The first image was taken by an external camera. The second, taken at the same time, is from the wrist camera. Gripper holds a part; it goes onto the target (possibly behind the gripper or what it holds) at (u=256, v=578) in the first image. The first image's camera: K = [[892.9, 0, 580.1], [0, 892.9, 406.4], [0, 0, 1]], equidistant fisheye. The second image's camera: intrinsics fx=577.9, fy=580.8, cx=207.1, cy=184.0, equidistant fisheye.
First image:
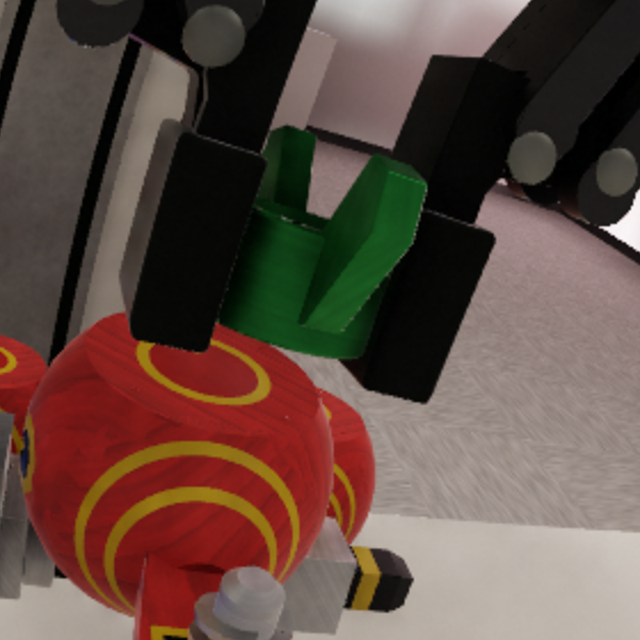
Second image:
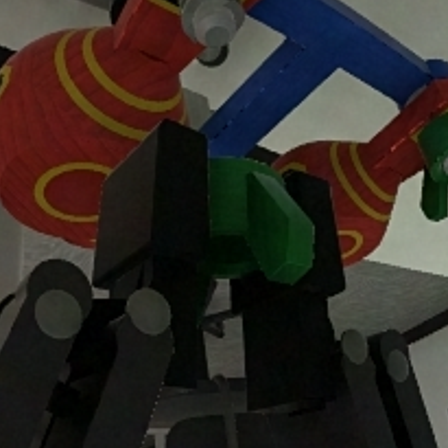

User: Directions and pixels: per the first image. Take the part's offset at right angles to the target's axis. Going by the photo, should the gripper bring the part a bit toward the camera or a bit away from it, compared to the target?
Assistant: A bit toward the camera, 6 mm.
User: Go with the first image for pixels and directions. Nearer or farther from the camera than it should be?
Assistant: farther
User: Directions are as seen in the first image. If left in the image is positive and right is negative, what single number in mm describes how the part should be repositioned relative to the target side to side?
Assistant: -5 mm
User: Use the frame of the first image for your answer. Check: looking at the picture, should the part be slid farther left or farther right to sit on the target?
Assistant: Farther right
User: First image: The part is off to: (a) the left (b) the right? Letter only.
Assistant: a
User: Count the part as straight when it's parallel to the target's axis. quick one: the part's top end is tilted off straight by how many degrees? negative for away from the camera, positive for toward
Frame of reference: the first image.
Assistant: -8°
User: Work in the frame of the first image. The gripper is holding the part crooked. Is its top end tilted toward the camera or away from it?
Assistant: away
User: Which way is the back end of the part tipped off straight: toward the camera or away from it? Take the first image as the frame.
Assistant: The back end is tipped away from the camera.
